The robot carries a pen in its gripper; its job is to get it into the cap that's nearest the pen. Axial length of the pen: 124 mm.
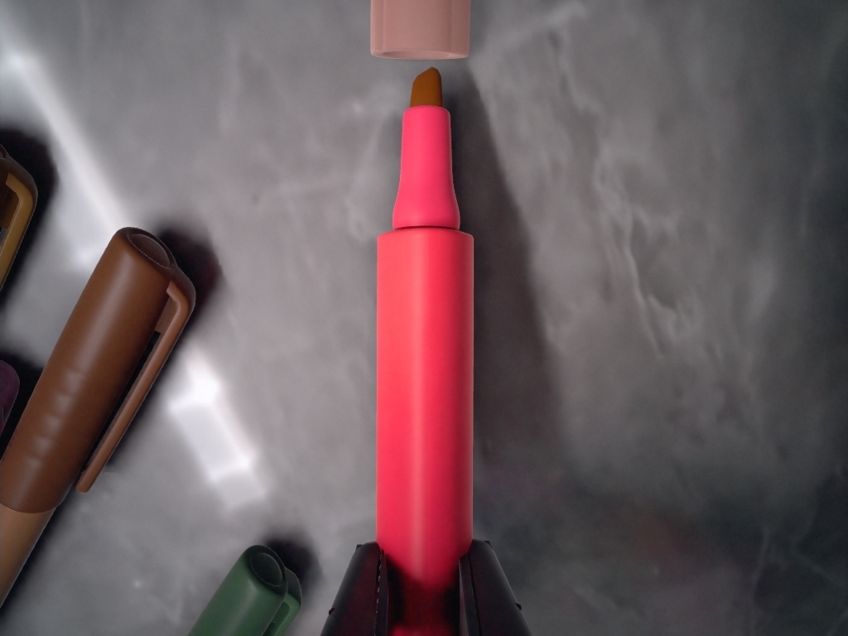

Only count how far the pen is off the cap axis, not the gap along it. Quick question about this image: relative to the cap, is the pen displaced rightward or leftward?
It's displaced rightward.

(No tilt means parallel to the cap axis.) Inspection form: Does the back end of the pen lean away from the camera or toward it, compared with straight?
The back end leans 17.5° toward the camera.
